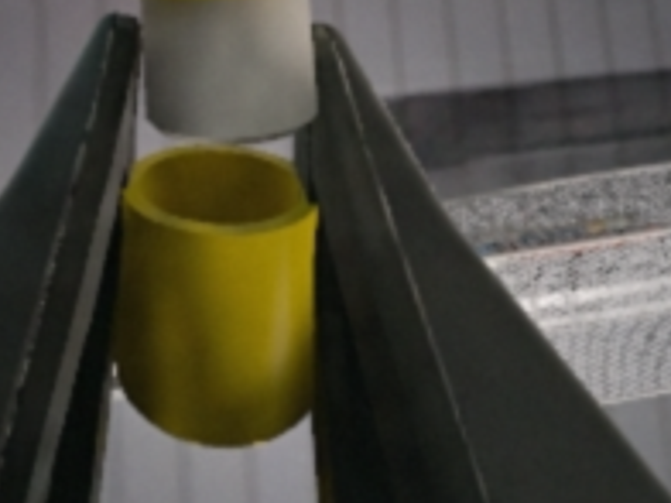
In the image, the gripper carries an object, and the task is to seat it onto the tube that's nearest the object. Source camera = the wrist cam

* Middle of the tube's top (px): (231, 118)
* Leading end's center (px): (219, 183)
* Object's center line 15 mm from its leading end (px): (218, 307)
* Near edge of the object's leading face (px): (221, 235)
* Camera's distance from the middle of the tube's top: 8.9 cm
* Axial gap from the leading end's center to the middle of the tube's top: 11.8 mm
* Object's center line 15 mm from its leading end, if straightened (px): (226, 310)
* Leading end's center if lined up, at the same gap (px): (237, 229)

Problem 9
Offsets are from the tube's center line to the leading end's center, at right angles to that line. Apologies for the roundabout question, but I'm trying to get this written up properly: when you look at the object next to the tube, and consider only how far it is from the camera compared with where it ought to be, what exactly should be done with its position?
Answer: Move it closer to the camera

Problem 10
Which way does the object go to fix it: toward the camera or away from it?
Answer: Toward the camera, 12.6 mm.

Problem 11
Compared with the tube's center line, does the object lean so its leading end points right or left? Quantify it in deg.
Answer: 4° right

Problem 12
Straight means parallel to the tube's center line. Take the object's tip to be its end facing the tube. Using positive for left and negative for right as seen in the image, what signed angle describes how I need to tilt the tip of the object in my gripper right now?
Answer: 4°

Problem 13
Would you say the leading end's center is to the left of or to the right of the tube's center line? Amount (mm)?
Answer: 1.8 mm left

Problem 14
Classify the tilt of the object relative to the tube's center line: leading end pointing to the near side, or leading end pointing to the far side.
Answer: Near side

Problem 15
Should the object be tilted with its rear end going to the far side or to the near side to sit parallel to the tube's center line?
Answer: Near side
